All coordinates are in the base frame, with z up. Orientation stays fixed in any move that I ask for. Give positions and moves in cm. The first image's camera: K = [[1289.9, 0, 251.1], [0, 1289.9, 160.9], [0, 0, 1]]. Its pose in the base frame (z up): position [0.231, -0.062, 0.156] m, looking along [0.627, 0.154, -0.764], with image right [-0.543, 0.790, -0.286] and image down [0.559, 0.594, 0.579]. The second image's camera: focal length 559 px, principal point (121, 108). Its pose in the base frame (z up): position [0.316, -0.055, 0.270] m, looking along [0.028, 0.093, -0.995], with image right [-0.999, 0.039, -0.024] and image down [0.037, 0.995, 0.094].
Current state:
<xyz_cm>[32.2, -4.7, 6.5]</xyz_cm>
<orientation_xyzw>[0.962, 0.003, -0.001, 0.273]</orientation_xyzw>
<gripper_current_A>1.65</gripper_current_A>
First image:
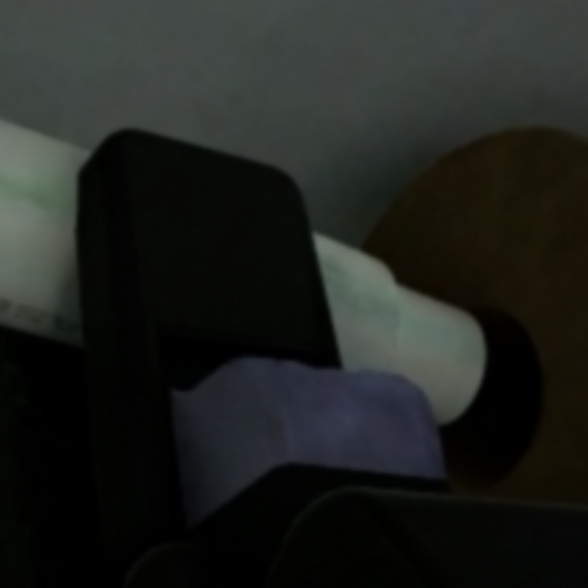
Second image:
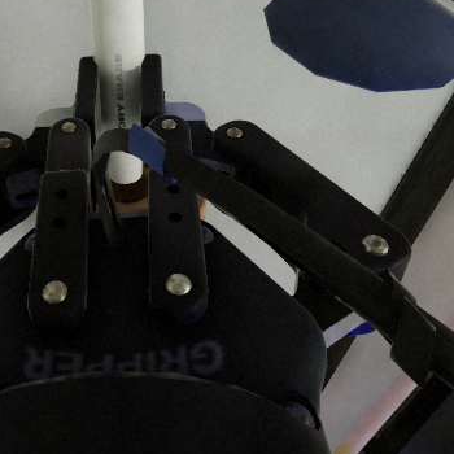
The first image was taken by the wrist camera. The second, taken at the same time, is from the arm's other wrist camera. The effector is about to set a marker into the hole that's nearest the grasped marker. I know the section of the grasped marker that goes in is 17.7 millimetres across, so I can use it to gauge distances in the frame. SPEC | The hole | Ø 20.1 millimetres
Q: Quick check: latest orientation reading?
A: [0.962, 0.003, -0.001, 0.273]

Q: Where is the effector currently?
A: [32.2, -4.7, 6.5]

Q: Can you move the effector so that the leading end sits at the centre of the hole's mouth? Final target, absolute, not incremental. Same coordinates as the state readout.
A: [32.1, -4.3, 6.7]
